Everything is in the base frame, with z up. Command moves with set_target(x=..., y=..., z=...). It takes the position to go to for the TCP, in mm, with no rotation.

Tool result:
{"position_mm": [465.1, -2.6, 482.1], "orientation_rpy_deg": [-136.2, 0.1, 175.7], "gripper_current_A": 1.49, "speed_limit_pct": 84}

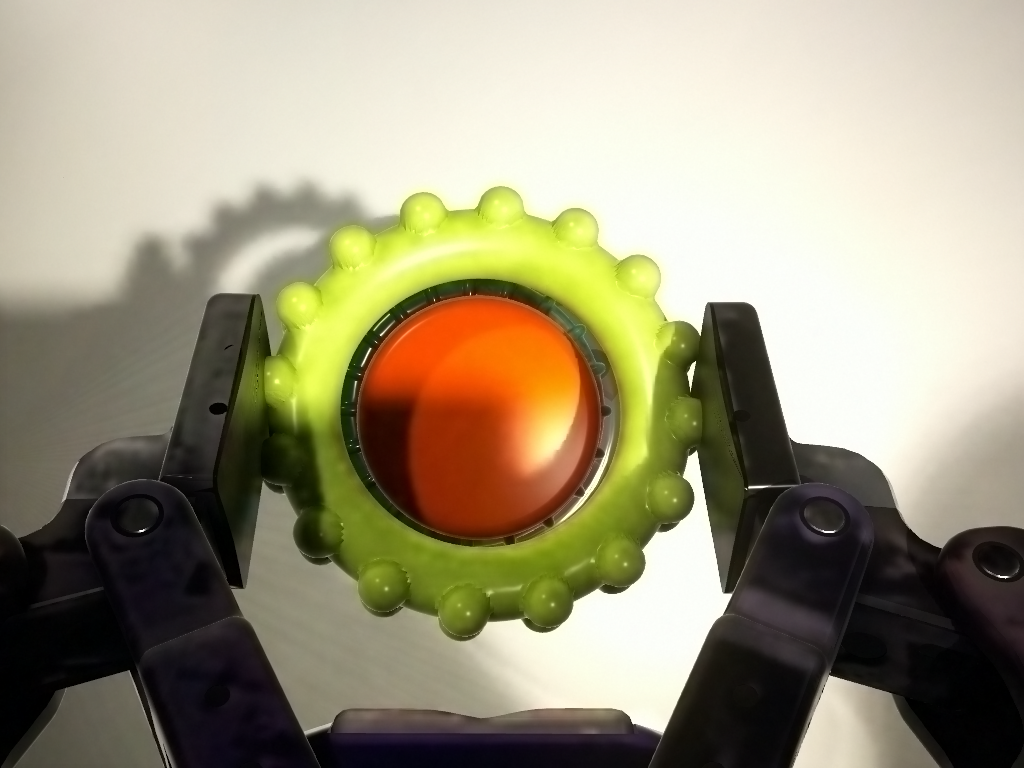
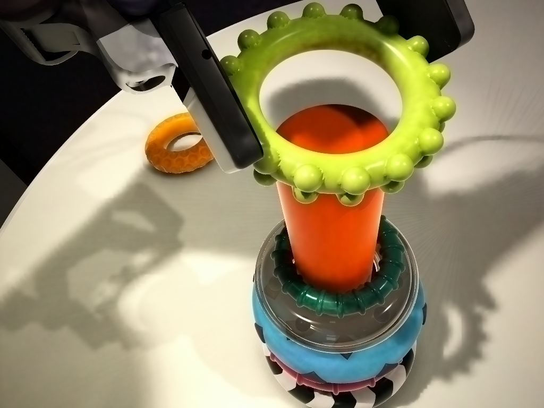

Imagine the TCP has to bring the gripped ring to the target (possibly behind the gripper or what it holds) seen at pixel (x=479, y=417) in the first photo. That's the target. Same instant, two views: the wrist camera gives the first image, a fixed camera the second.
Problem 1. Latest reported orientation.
[-136.2, 0.1, 175.7]
